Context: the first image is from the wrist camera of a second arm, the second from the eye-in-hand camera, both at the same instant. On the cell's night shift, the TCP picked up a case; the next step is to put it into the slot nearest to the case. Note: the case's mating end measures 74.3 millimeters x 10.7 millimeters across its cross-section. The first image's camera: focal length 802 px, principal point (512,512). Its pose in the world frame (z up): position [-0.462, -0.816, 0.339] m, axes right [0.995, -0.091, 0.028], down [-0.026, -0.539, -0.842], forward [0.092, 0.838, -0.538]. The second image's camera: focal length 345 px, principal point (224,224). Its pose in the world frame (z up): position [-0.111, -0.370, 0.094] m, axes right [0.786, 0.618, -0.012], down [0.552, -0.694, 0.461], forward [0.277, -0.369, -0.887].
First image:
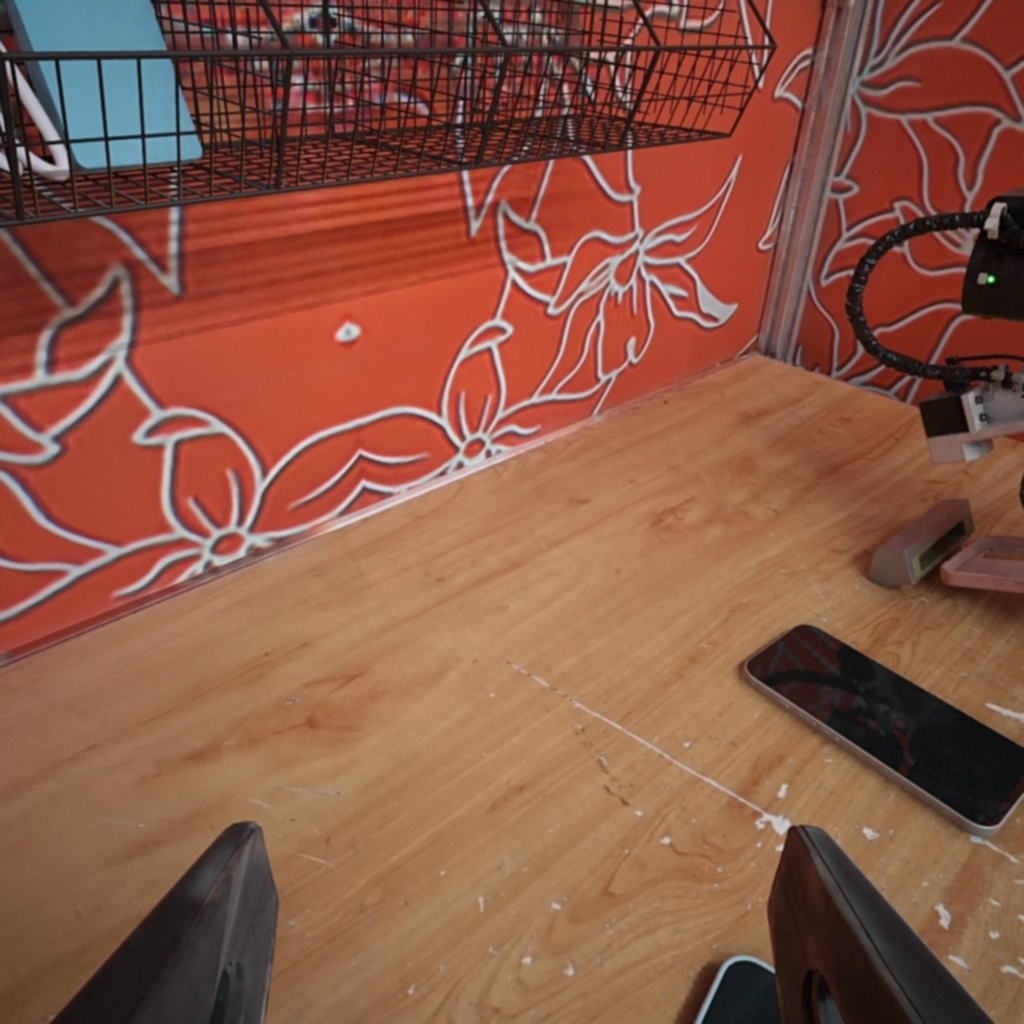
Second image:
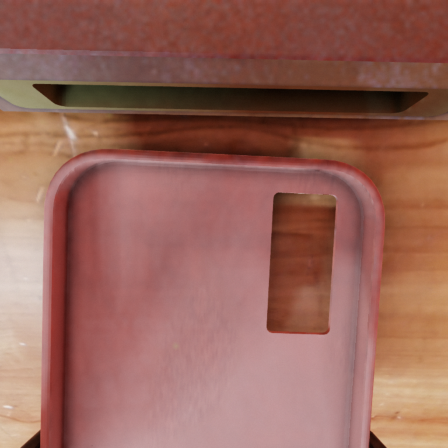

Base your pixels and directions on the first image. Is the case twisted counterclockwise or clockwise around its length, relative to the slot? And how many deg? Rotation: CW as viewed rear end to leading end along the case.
Clockwise, 1 degree
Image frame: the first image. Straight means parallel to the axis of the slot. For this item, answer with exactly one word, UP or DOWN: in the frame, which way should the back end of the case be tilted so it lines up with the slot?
UP
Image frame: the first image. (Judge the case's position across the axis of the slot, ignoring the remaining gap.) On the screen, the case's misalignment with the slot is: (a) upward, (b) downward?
(b) downward
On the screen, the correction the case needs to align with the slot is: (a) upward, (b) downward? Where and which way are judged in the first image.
(a) upward
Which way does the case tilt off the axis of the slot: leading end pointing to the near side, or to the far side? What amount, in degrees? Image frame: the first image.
0 degrees
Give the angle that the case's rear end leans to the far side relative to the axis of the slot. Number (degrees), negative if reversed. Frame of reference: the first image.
0
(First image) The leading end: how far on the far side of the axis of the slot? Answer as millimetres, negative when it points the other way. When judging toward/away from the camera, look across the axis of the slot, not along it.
+1
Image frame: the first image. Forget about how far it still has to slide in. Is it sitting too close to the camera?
No
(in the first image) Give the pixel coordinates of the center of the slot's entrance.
(943,544)
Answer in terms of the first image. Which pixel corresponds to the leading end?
(958,558)
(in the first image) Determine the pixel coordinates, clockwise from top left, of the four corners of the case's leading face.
(937,566), (976,536), (977,550), (939,580)
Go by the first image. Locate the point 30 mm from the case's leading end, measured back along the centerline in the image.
(1004,561)
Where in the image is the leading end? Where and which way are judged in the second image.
(219,156)
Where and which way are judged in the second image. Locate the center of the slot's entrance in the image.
(230,99)
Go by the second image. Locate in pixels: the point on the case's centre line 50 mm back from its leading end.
(210,368)
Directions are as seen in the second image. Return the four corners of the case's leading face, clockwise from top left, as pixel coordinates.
(77,145), (359,160), (341,165), (94,153)
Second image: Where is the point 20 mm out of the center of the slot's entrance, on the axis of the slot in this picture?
(229,198)
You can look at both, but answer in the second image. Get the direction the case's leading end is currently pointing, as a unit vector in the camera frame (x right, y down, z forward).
[0.05, -1.00, -0.06]
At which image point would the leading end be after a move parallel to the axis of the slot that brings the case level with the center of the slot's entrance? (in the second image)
(220,116)
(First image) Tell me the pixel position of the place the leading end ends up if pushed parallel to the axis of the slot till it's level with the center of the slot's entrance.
(944,558)
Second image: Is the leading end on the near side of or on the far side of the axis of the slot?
Far side
